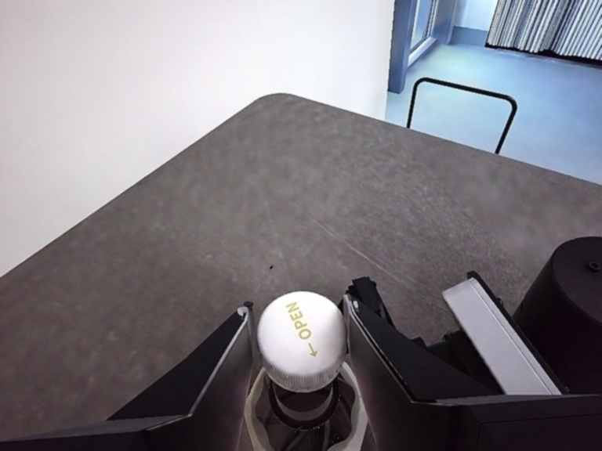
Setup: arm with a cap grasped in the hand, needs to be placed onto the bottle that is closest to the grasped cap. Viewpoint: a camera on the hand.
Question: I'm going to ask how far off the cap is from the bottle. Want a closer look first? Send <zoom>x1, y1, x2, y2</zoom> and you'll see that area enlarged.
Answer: <zoom>230, 260, 410, 440</zoom>
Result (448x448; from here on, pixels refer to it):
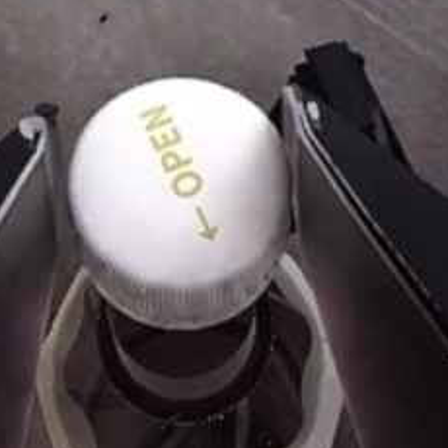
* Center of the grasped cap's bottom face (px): (182, 220)
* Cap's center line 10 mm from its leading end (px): (179, 189)
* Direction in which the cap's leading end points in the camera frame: [0.04, 0.68, 0.74]
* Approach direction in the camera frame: [0.05, 0.67, 0.74]
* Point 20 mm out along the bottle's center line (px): (174, 248)
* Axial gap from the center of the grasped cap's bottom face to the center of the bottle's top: 25 mm
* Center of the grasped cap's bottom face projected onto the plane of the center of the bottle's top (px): (189, 282)
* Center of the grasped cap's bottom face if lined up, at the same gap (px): (172, 234)
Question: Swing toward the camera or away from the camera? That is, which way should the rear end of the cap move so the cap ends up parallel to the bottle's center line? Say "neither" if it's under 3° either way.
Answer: neither
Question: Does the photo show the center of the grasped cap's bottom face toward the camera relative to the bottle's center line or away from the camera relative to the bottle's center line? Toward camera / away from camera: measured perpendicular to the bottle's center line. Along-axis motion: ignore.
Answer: Away
